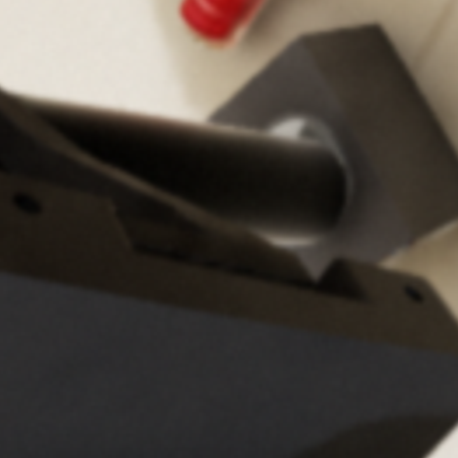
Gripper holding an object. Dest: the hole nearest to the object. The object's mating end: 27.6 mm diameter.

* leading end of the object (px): [305, 192]
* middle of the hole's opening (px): [301, 174]
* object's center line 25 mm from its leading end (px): [244, 186]
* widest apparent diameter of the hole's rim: 110 px
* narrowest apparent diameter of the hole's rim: 84 px
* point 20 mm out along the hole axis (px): [253, 190]
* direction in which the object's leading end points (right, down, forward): [0.78, 0.11, 0.62]
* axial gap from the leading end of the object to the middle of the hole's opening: 3.9 mm
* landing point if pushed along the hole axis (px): [313, 189]
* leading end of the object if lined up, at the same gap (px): [292, 177]

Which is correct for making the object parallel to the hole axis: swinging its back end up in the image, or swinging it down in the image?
down

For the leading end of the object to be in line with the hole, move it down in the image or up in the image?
up

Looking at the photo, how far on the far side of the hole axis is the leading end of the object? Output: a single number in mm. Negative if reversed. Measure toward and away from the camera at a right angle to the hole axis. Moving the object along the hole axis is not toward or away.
-2.7

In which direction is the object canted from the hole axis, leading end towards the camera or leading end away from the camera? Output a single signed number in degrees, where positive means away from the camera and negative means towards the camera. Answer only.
6
